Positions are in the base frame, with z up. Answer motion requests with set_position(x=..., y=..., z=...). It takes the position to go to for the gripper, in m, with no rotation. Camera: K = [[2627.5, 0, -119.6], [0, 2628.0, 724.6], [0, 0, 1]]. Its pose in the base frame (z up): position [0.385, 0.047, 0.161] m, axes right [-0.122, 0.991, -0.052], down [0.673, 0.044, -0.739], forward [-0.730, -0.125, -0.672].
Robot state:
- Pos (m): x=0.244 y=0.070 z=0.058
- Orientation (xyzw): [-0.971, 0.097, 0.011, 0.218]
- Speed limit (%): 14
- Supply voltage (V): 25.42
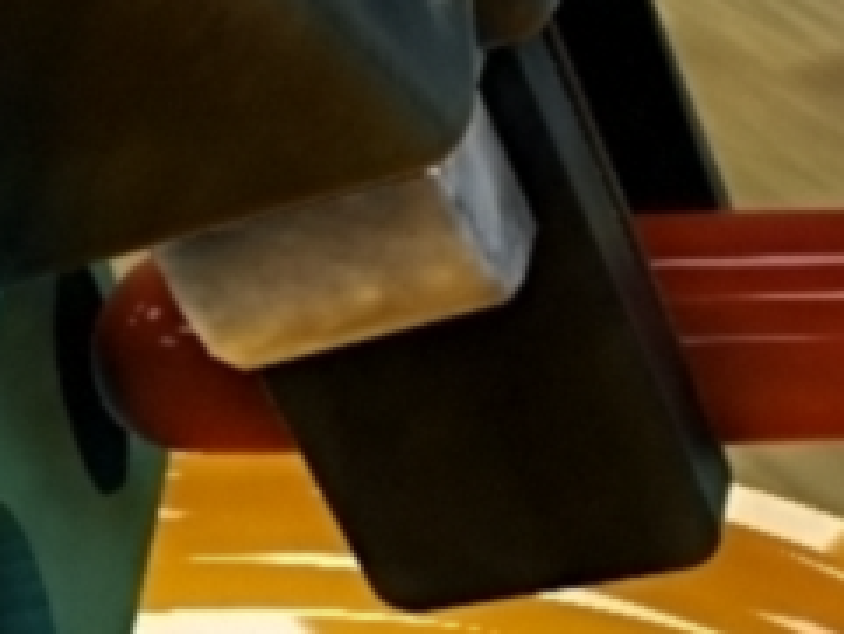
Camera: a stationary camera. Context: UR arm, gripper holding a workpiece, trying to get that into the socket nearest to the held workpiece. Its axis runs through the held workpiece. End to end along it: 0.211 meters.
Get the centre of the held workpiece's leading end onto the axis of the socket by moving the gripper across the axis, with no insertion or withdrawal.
set_position(x=0.247, y=0.070, z=0.058)
